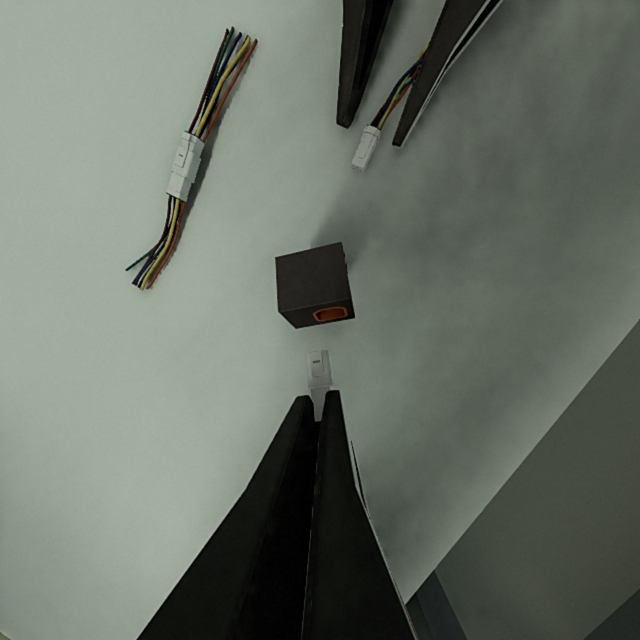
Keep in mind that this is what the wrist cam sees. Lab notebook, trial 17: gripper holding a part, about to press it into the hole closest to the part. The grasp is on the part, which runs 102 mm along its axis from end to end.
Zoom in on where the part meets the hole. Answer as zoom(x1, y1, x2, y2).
zoom(250, 290, 380, 420)
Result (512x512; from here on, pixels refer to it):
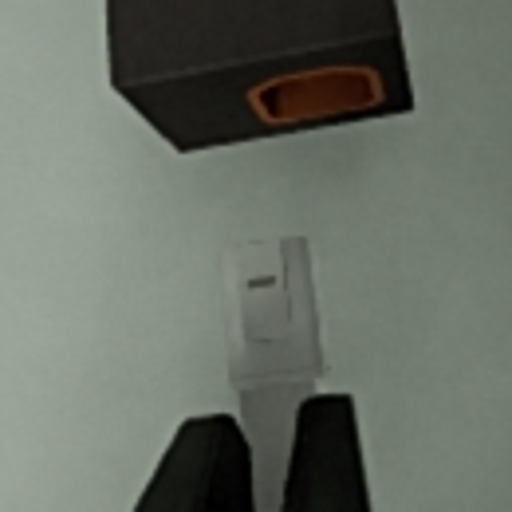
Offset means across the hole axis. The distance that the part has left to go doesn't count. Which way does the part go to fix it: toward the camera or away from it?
Toward the camera, 5.9 mm.
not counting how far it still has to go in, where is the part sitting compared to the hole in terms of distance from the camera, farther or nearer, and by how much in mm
farther, 5.9 mm
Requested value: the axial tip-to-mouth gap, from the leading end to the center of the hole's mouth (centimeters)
1.43
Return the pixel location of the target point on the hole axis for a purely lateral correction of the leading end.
[335, 226]
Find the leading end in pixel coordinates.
[267, 248]
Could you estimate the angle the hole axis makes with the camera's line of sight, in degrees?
67.7
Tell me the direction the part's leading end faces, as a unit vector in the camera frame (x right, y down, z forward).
[-0.11, -0.93, 0.34]
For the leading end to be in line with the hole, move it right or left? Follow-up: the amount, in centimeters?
0.74 cm right
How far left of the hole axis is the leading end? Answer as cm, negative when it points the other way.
0.74
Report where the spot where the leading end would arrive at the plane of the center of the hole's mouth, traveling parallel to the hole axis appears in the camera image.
[253, 124]
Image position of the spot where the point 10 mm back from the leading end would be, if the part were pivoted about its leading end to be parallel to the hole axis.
[277, 343]
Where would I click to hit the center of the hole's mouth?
[317, 97]
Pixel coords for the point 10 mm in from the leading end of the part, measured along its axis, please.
[277, 343]
